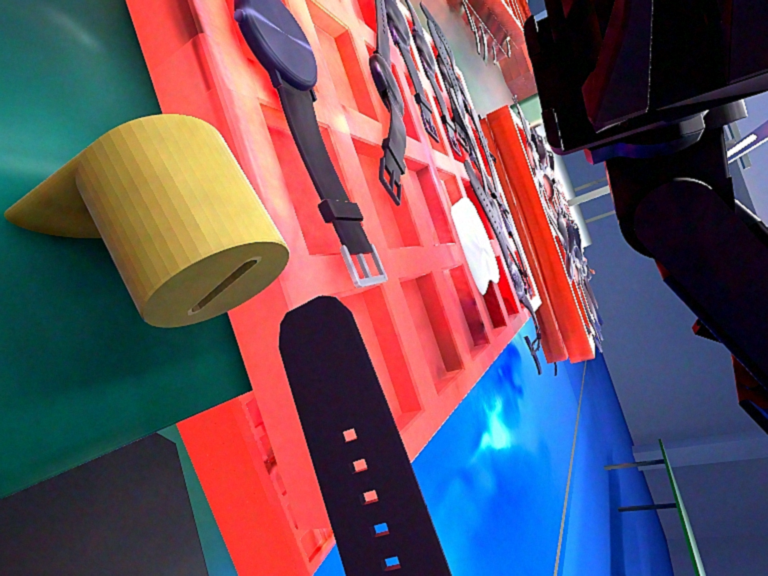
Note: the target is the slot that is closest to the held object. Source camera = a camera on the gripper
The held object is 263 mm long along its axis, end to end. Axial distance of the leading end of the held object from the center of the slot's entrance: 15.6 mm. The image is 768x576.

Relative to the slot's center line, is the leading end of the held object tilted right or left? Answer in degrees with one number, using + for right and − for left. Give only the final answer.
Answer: 11

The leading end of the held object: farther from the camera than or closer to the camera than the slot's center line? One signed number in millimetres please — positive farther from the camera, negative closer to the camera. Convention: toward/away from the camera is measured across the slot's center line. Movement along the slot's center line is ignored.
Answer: -6.4

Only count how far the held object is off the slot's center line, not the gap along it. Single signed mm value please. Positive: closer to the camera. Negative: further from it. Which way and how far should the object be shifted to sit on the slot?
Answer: -6.4
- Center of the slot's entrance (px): [221, 286]
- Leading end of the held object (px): [305, 304]
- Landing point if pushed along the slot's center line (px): [272, 248]
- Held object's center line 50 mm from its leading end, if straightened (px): [425, 509]
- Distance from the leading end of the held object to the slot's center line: 15.8 mm
